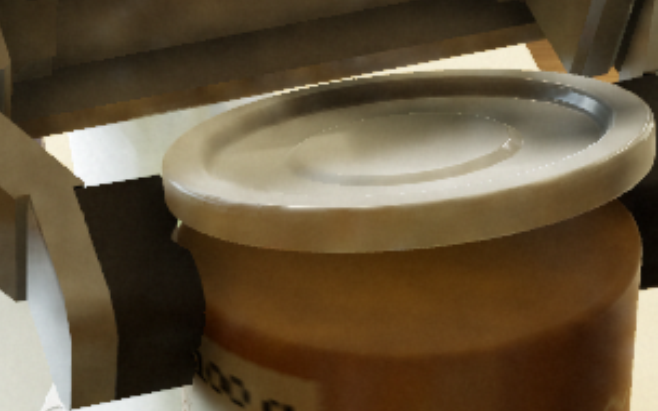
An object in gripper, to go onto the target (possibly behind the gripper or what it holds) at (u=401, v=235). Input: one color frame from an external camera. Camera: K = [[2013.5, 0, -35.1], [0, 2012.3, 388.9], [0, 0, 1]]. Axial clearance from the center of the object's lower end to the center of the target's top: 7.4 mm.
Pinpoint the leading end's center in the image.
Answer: (403, 173)
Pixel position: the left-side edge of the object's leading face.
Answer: (166, 194)
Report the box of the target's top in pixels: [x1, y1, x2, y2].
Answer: [171, 134, 639, 356]
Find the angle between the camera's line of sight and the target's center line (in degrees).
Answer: 61
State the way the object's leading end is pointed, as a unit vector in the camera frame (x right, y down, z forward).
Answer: [0.15, 0.92, 0.37]
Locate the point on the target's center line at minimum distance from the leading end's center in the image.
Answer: (401, 172)
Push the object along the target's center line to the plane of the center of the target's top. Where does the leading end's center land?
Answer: (403, 235)
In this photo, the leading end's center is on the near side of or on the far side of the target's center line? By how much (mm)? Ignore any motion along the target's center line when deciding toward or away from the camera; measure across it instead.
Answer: 0.1 mm to the near side
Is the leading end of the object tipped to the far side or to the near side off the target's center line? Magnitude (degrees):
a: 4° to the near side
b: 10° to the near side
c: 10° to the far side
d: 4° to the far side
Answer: b
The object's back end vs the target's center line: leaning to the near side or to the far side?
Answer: Far side
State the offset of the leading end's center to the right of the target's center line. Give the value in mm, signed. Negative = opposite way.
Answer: 0.2
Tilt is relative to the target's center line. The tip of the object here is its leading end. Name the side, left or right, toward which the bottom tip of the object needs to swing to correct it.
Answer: left
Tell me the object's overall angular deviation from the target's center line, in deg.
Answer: 11
